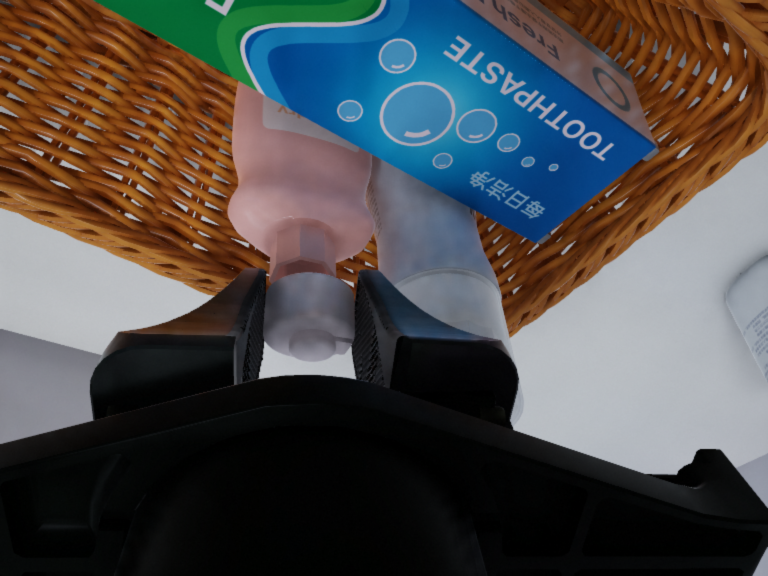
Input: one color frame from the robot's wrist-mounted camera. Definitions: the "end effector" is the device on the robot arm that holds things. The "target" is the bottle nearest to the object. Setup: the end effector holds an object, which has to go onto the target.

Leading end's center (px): [310, 295]
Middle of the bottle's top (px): [302, 278]
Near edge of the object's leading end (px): [310, 270]
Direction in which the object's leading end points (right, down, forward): [-0.04, -0.84, 0.54]
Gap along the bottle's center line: 10.1 mm
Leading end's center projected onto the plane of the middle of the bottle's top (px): [310, 269]

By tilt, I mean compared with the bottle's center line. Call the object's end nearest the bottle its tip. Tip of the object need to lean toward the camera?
No

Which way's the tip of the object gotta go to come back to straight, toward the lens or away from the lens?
Away

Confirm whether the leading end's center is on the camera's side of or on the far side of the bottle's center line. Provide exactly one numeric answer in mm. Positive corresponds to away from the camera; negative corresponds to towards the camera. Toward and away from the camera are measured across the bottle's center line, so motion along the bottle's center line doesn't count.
-4.3

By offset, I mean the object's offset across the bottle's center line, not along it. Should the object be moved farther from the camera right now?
Yes
